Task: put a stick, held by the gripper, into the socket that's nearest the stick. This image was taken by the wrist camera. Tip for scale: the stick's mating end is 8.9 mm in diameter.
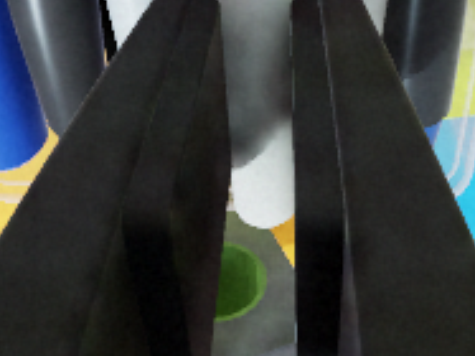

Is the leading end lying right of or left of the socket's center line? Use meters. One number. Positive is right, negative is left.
0.008
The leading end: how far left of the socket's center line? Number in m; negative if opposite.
-0.008
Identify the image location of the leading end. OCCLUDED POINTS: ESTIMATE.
[266, 210]
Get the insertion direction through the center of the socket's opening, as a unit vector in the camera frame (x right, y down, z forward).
[0.02, 0.84, 0.55]
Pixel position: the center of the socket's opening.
[215, 279]
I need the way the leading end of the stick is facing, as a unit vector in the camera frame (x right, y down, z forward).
[0.03, 0.90, 0.44]
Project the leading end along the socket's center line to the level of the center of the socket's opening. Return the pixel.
[269, 278]
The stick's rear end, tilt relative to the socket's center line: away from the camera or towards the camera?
Away
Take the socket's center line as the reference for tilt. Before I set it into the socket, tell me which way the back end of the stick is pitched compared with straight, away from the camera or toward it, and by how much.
Away from the camera by 7°
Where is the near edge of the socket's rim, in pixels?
[218, 317]
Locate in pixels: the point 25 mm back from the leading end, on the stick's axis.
[258, 39]
